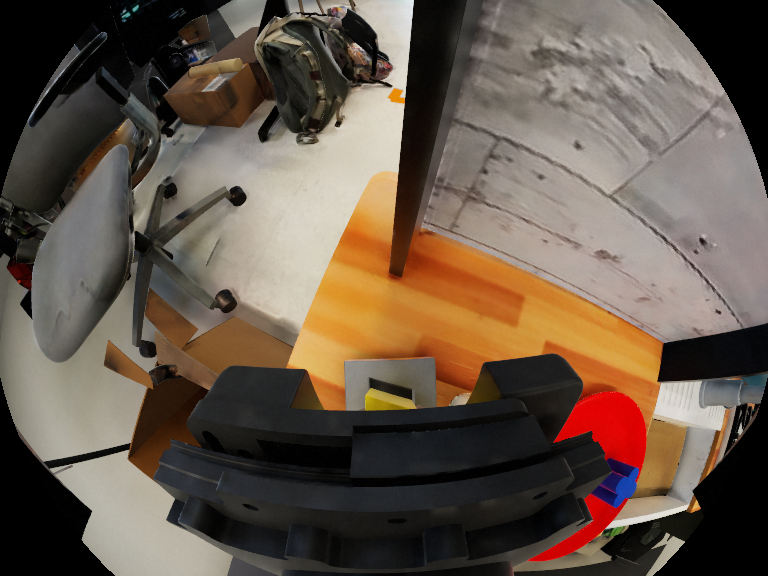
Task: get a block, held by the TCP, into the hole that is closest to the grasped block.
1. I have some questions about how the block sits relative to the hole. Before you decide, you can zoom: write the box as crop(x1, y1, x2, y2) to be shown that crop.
crop(320, 360, 470, 510)
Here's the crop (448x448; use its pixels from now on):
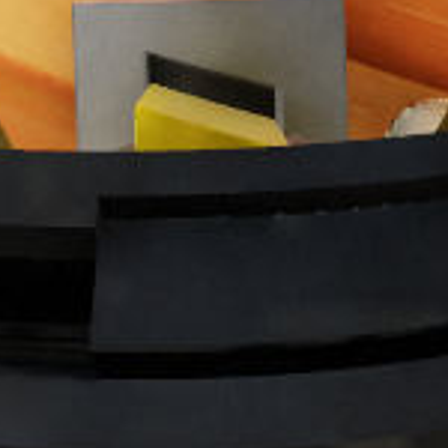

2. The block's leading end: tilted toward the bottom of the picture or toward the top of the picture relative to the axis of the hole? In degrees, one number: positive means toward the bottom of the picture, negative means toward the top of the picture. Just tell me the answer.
3

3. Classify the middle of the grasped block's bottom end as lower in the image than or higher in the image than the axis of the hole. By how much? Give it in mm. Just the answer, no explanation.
Lower, 5 mm

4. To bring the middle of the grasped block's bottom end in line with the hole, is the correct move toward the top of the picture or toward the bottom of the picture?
Up

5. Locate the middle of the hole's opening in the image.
[215, 161]

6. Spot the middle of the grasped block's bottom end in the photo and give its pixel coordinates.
[215, 186]

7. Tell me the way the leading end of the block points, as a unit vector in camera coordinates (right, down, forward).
[0.02, 0.27, 0.96]

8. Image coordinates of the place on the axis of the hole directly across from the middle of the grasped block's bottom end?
[215, 164]

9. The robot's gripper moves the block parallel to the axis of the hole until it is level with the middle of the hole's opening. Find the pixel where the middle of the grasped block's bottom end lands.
[215, 183]
